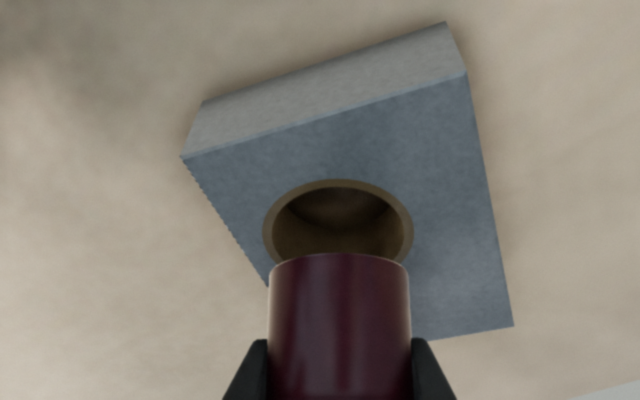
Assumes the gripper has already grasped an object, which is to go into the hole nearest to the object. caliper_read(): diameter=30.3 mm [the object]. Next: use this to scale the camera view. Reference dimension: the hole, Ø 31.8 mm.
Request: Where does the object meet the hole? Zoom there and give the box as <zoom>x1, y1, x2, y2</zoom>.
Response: <zoom>160, 70, 490, 400</zoom>
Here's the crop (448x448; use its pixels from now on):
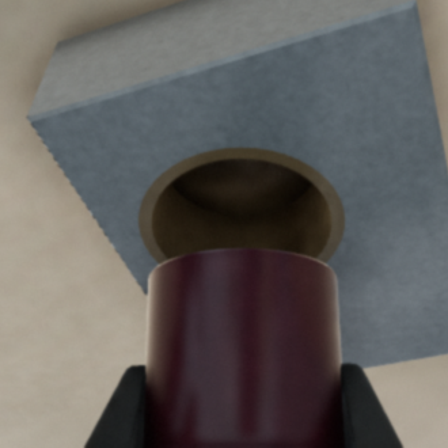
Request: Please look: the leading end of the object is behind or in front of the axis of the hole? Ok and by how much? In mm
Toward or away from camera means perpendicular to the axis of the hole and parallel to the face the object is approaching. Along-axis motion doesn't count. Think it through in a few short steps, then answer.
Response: Leading end at (242, 280), hole at (241, 227)
Gap along the axis ≈ 12.6 mm
Pushed straight in, it lands at (242, 225)
Its miss has a component of 2.3 px toward the viewer
Scale that way ≈ 3.98 px/mm
Offset = 2.3 / 3.98 = 0.6 mm
Answer: 0.6 mm in front
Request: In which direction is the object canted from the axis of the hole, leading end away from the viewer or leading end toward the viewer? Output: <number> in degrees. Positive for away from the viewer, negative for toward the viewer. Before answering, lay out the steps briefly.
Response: If it were straight, the object would be seen about 50° from end-on
It's seen about 72° from end-on
Its rear end leans 72 - 50 = 22° away from the viewer, so its leading end points toward the viewer
Answer: -22
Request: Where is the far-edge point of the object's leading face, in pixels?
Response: (241, 306)
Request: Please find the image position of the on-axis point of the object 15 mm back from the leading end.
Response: (243, 375)
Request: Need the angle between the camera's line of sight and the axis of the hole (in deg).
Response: 45
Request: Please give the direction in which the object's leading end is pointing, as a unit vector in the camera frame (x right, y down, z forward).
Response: [0.01, -0.89, 0.45]
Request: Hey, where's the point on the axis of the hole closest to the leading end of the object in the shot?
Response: (241, 282)
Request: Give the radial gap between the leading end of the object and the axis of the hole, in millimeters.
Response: 0.6
